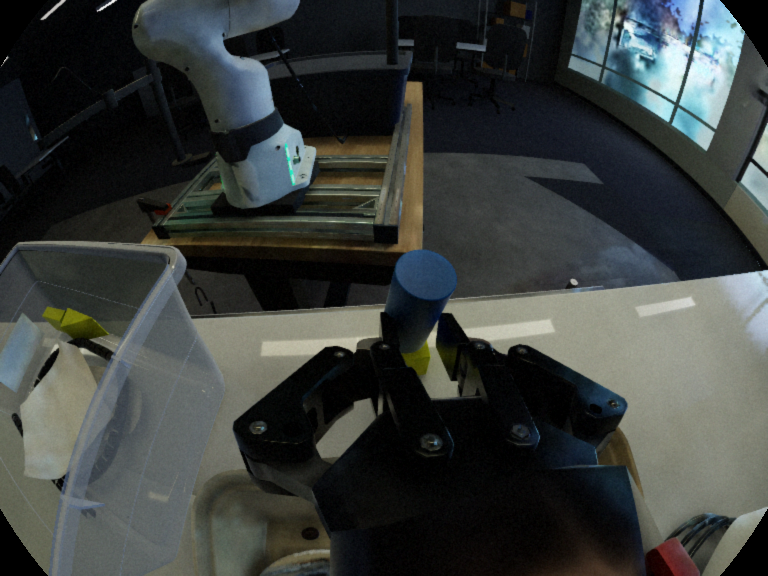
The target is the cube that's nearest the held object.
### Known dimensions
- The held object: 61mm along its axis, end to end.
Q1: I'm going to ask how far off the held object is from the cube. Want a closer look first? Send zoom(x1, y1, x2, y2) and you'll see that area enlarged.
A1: zoom(320, 250, 470, 400)
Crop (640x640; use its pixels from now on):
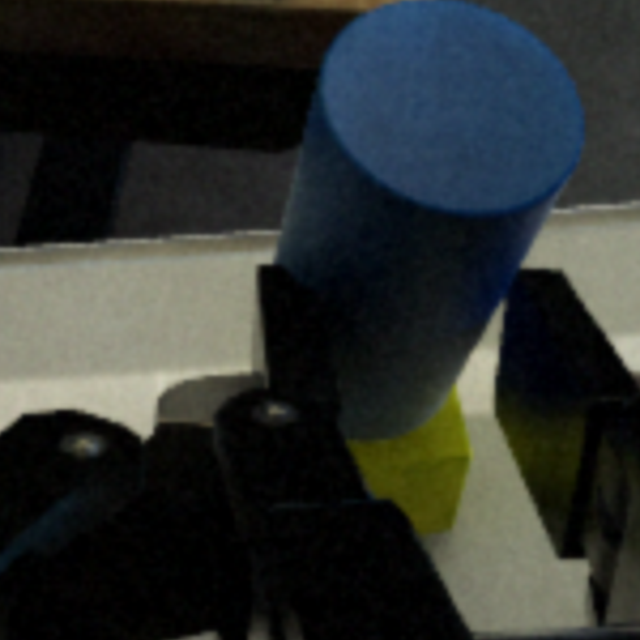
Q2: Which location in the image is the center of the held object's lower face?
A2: (357, 349)
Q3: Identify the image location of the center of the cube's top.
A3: (362, 386)
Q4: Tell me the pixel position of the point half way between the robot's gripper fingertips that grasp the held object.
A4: (402, 333)
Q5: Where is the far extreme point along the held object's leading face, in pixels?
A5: (365, 261)
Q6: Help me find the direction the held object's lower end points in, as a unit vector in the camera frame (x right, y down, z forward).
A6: [-0.13, 0.56, 0.82]
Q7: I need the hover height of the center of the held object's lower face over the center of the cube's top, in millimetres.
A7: 4.0 mm
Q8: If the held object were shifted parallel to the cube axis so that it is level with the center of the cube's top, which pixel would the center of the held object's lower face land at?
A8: (356, 363)
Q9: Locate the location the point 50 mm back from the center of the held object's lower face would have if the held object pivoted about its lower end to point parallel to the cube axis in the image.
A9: (372, 125)
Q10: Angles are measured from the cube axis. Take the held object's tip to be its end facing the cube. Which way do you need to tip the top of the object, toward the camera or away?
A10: away
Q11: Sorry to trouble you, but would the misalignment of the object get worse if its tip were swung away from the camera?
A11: Yes
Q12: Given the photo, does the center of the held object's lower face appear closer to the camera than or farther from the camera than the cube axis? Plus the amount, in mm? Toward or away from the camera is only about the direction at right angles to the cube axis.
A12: farther, 4.0 mm
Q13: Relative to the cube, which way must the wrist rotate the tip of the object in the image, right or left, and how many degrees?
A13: Right, 9 degrees
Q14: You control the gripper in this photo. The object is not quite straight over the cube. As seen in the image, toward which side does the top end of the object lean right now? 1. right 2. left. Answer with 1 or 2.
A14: 1
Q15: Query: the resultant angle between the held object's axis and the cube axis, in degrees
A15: 10°
